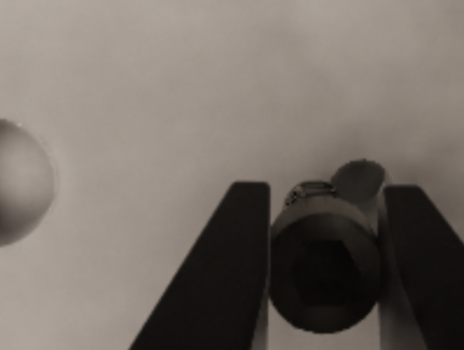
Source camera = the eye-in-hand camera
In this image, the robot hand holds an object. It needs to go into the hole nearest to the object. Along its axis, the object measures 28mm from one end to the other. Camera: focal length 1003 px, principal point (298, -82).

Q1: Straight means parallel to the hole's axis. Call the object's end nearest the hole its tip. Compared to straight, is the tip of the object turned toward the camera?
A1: No
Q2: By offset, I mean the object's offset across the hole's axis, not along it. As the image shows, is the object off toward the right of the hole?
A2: No
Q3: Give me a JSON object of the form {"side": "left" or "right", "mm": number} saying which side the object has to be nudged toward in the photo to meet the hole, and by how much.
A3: {"side": "right", "mm": 6.9}
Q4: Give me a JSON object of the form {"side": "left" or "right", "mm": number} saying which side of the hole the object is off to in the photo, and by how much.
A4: {"side": "left", "mm": 6.9}
